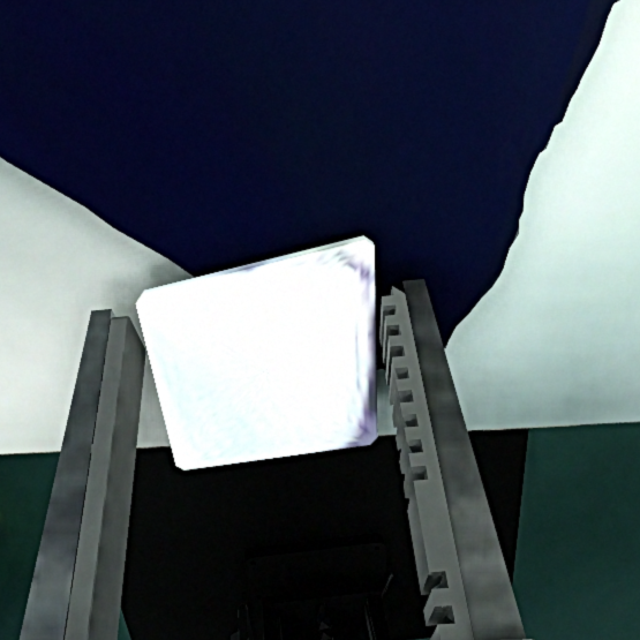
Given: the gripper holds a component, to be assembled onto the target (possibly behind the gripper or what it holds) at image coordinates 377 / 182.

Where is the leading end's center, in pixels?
(266, 358)
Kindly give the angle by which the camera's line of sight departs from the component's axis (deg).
28.6
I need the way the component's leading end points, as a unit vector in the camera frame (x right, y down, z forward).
[0.00, -0.44, 0.90]
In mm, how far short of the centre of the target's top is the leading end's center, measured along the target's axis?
3.5 mm
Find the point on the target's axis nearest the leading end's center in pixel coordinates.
(381, 188)
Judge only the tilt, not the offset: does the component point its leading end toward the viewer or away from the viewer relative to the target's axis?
away
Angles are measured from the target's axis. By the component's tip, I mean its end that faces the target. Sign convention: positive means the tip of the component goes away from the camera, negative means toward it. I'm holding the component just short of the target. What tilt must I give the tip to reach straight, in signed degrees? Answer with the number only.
-2.5
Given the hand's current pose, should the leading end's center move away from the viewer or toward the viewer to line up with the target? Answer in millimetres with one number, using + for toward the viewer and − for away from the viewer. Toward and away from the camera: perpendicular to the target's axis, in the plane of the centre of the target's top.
24.1
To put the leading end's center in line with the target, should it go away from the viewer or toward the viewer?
toward
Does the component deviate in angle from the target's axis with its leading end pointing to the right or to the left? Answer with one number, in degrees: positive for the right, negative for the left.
2.6
